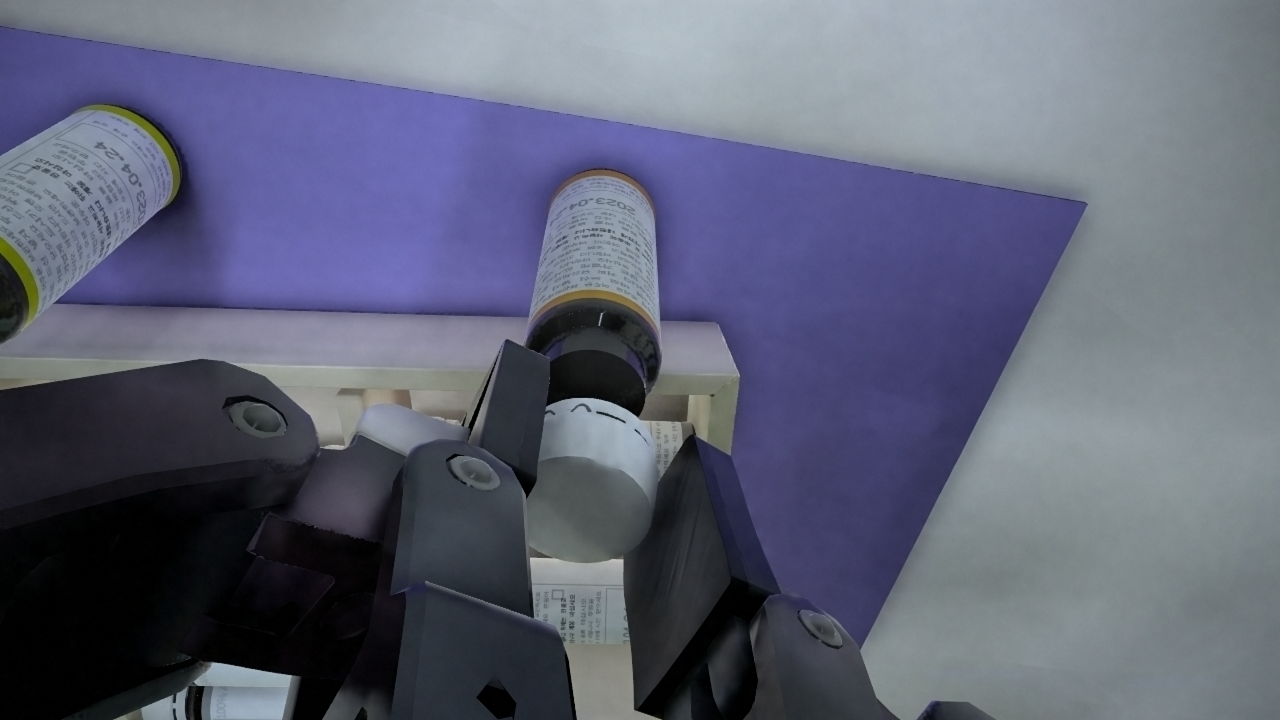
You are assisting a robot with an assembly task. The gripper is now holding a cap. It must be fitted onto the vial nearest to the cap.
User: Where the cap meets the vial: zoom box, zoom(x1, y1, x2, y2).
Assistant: zoom(510, 300, 760, 550)
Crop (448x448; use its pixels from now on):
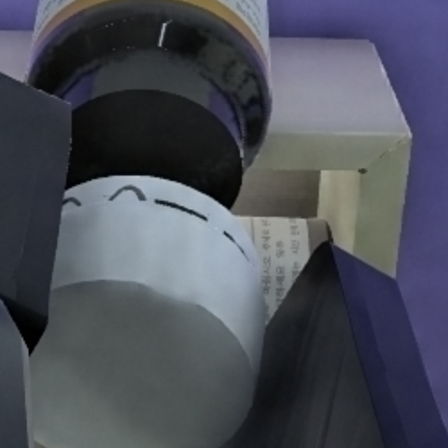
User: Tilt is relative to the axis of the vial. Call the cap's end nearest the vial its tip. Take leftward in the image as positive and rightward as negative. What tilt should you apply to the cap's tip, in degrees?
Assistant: 4°
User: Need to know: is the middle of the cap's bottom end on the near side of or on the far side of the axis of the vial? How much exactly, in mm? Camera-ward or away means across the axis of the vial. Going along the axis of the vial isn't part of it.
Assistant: 2 mm to the far side
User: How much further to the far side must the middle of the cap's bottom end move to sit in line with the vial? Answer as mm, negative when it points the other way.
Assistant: -2
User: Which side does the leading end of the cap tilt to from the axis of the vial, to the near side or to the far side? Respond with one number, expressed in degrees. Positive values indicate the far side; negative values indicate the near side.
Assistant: -1
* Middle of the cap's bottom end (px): (140, 269)
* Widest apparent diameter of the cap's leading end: 241 px
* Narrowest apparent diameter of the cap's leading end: 181 px
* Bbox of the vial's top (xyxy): [43, 88, 242, 250]
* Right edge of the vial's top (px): (243, 178)
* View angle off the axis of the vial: 37 deg
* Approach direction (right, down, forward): [-0.01, -0.56, 0.83]
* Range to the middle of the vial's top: 13.7 cm
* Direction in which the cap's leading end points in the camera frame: [0.06, -0.57, 0.82]
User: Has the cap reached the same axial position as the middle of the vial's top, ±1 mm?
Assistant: No
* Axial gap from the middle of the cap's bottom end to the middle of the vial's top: 11 mm
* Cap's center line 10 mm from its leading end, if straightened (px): (135, 350)
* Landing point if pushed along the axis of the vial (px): (145, 192)
